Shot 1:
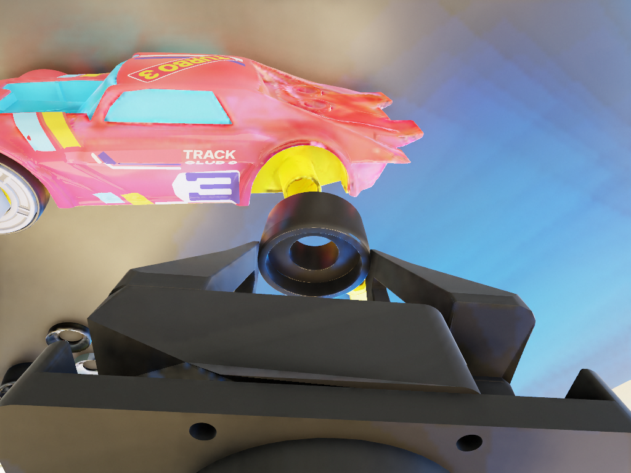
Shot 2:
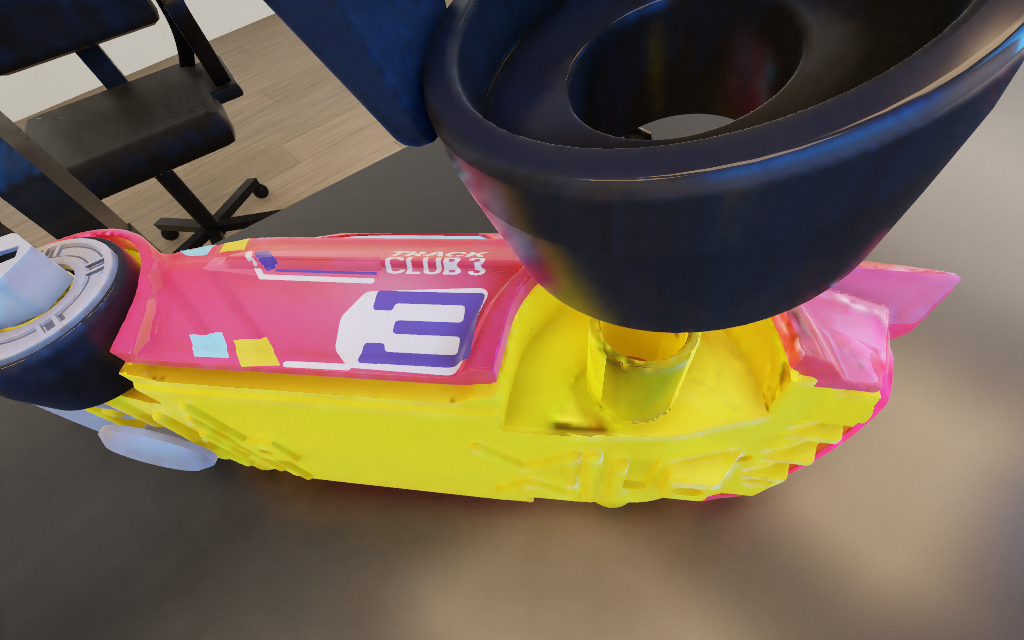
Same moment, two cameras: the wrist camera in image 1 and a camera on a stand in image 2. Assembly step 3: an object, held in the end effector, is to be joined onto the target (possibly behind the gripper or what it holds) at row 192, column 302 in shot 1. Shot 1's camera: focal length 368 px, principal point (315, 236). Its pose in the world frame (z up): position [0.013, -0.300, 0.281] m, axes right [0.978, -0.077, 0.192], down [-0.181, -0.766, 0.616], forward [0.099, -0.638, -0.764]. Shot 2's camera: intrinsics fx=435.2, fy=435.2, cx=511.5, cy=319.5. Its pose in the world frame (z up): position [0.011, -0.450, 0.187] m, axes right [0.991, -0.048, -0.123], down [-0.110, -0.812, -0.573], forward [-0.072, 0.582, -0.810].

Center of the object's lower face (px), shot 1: (314, 229)
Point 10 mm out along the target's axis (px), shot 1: (306, 203)
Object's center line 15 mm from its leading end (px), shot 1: (314, 253)
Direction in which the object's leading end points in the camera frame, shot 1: [0.01, -0.70, 0.71]
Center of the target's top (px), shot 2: (644, 321)
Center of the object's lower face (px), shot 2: (676, 176)
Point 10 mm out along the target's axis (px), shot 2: (651, 287)
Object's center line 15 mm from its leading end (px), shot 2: (674, 62)
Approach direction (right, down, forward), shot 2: [0.12, 0.57, 0.81]
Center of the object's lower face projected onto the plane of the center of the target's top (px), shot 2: (644, 321)
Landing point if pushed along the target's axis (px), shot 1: (302, 192)
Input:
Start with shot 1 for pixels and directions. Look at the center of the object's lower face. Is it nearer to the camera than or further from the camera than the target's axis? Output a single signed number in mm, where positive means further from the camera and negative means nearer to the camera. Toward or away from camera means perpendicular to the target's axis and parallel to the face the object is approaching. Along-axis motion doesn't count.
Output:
0
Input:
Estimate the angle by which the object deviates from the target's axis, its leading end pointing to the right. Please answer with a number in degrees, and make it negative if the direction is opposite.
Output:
+13
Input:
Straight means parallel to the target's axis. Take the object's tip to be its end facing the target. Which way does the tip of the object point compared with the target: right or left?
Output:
Right
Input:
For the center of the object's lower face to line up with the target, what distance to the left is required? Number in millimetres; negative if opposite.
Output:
0
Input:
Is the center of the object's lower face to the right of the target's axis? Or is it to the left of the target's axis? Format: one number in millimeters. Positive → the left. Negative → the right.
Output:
0
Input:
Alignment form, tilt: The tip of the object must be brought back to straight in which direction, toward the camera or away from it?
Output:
The tip must be brought back 3° away from the camera.
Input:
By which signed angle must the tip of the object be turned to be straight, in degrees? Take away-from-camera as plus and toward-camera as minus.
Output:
+3°
